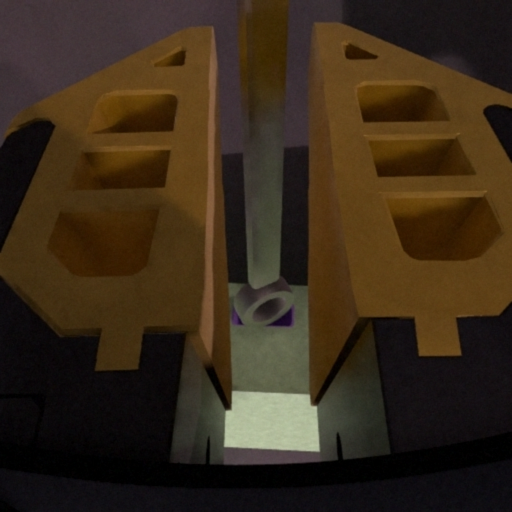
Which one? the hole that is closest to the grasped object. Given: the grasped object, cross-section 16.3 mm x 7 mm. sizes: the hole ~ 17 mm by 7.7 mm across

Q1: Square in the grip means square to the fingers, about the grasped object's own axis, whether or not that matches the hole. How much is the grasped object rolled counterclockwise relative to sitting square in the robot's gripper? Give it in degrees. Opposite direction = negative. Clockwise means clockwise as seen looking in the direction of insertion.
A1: 25

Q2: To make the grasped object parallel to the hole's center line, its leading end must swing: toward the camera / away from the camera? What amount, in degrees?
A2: 1 deg toward

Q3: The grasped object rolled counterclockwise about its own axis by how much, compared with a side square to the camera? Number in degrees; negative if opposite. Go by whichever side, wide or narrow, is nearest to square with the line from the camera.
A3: 26

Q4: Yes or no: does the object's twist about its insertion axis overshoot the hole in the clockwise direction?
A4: No

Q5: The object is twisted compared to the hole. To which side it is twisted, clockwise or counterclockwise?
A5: Counterclockwise

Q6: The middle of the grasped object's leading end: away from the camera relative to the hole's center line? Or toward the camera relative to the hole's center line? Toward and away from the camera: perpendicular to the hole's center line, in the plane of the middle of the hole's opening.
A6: Toward

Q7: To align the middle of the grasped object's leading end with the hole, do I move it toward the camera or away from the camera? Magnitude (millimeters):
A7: 1.7 mm away

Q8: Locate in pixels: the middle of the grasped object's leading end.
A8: (263,315)

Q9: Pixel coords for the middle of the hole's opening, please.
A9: (263,314)

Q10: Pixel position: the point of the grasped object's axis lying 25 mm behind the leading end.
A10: (263,266)

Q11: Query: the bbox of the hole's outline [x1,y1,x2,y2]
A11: [233, 302, 292, 326]

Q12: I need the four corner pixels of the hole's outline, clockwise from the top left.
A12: (235,302), (292,304), (291,326), (233,324)

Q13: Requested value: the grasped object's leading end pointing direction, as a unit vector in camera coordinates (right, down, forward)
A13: [0.01, 0.60, 0.80]

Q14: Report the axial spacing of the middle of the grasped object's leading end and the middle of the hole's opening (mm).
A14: 1.8

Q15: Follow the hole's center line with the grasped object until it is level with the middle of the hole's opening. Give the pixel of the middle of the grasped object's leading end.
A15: (264,319)

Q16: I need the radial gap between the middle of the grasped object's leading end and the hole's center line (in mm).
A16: 1.7
